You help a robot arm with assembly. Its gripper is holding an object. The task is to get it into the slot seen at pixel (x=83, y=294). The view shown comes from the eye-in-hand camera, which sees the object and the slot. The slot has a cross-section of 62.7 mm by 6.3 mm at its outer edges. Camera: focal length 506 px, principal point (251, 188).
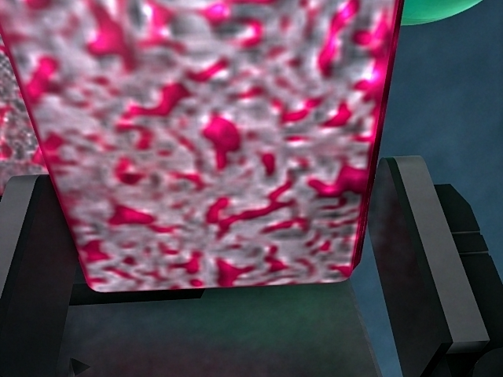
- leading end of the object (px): (228, 282)
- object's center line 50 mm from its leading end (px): (213, 90)
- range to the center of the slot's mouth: 13.4 cm
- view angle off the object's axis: 39°
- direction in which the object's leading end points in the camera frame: [0.02, 0.76, 0.64]
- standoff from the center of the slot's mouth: 13.1 mm
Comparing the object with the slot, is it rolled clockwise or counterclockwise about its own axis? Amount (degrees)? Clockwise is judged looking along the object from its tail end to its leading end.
clockwise, 6°
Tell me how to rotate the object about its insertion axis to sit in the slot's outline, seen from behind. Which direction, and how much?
Counterclockwise, 6 degrees
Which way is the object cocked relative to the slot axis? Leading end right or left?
right
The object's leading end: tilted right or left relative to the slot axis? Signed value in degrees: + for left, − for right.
-8
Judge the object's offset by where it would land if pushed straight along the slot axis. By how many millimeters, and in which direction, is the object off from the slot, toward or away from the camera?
7.3 mm toward the camera
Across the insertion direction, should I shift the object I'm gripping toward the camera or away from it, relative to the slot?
I should shift it away from the camera.
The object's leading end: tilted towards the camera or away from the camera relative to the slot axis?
towards
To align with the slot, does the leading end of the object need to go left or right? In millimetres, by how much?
left, 34.0 mm
